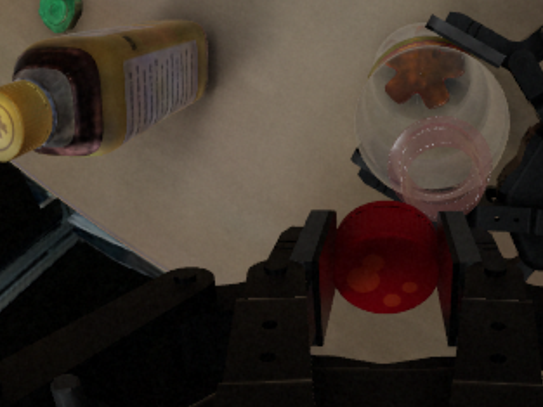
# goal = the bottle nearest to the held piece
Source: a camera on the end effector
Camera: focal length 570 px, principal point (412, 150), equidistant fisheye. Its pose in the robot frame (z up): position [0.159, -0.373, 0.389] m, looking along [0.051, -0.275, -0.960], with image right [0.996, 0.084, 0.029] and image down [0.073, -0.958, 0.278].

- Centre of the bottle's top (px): (443, 183)
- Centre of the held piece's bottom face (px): (386, 242)
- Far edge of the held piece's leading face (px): (391, 280)
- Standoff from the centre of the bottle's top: 0.65 cm
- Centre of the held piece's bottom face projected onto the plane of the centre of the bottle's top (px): (386, 233)
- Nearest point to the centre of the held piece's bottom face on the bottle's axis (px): (444, 191)
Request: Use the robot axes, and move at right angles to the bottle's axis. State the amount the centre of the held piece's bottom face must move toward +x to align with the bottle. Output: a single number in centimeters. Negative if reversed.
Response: 1.52
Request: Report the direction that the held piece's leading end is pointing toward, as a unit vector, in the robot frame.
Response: [-0.03, 0.20, -0.98]
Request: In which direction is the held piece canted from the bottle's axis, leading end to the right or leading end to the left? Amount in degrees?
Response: 0°
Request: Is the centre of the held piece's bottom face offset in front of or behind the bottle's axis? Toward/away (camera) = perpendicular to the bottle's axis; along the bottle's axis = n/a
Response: Behind
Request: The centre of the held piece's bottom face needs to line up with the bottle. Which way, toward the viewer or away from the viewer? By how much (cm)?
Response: Toward, 1.43 cm
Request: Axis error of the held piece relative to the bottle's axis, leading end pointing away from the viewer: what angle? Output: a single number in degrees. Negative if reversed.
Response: -12
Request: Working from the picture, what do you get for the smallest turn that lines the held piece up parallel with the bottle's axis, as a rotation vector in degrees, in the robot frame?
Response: [-12, -2, 0]
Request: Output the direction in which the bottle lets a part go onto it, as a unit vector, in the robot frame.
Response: [0.00, 0.00, -1.00]
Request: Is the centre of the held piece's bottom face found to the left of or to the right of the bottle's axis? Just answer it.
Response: Left
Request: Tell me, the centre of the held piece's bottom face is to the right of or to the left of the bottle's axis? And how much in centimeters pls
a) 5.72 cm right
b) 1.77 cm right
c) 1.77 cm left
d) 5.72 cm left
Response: c
